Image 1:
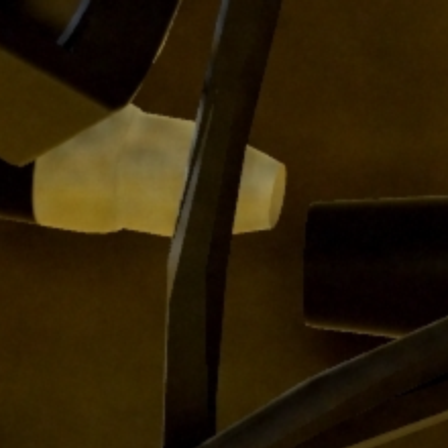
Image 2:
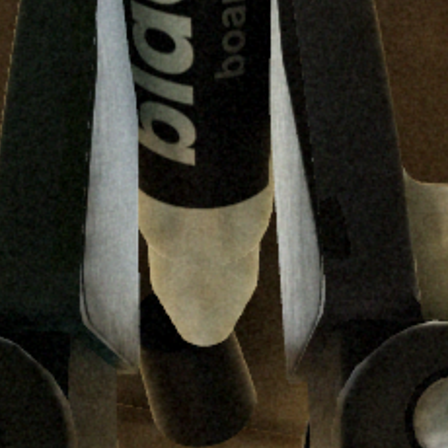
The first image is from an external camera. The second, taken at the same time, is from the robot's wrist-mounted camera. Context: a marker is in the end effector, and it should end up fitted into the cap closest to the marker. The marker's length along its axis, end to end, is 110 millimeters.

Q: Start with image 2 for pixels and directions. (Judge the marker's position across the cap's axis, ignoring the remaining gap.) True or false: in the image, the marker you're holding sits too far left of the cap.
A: False
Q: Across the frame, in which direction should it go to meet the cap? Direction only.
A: left
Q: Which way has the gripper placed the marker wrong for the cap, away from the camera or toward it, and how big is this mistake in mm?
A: Toward the camera, 7.3 mm.
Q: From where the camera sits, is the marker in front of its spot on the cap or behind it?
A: in front
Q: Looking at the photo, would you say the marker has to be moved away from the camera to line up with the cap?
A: Yes
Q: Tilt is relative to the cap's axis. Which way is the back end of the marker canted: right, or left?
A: It's canted right.
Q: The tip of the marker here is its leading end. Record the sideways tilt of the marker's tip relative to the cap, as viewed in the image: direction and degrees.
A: Left, 10°
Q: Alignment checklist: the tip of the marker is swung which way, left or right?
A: left
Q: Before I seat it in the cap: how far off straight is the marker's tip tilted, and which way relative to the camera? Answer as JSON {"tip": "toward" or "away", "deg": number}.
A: {"tip": "away", "deg": 3}
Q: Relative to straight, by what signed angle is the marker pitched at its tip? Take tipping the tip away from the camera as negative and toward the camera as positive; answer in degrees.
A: -3°
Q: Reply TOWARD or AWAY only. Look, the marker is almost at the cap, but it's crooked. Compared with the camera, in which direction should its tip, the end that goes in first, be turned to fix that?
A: TOWARD
